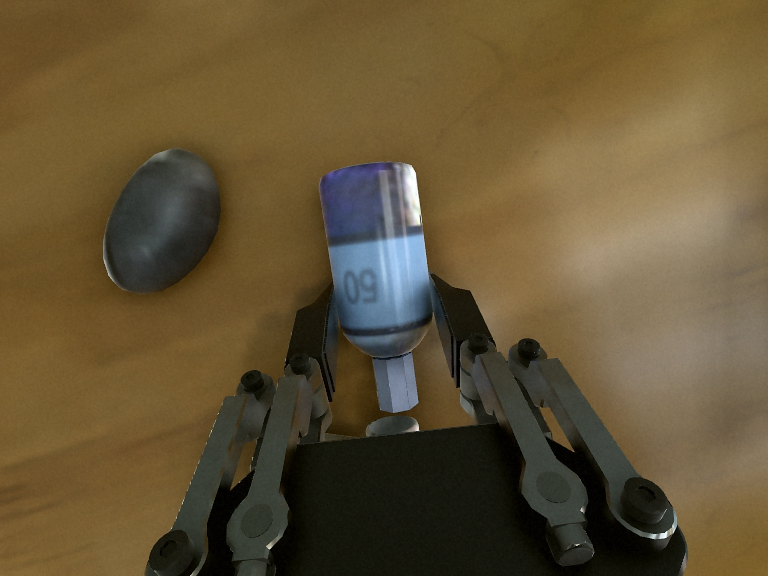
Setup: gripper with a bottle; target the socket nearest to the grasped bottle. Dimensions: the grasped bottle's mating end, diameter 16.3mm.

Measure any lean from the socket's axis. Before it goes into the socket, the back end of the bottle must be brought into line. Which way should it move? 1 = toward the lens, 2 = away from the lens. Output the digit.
2
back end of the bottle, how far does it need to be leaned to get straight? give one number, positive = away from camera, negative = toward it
+6°
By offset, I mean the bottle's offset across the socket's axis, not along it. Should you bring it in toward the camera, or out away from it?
In toward the camera
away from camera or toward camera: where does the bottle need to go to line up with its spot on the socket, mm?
toward camera, 2.8 mm
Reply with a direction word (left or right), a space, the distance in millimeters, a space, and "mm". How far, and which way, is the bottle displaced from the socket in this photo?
right 3.9 mm
